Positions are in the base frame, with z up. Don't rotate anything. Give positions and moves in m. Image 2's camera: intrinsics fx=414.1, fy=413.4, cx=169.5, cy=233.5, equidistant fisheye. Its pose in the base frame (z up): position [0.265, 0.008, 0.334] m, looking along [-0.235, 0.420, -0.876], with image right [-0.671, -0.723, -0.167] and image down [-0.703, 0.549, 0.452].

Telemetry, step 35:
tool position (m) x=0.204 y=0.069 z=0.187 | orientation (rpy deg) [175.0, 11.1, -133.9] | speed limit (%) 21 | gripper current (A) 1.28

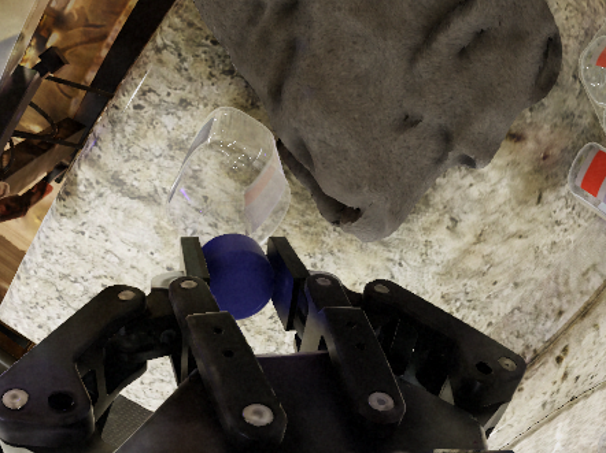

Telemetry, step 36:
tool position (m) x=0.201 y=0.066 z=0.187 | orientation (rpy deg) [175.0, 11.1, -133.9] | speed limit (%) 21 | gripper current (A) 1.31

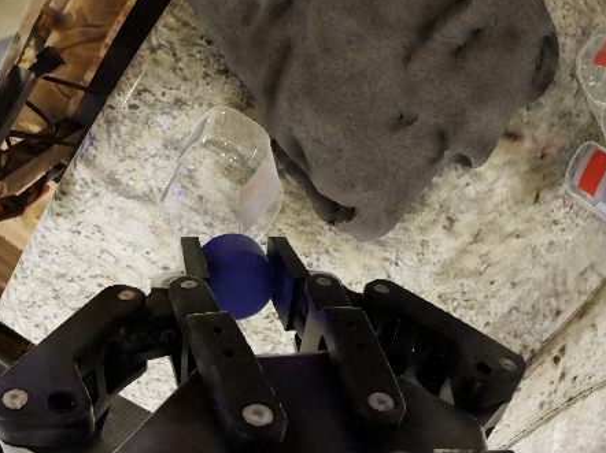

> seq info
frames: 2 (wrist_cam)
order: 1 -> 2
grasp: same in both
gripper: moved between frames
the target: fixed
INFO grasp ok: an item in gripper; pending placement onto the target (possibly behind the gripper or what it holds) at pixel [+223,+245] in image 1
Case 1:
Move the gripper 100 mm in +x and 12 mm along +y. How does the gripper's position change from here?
x=0.100 y=0.012 z=0.000
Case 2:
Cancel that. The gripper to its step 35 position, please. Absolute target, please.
x=0.204 y=0.069 z=0.187
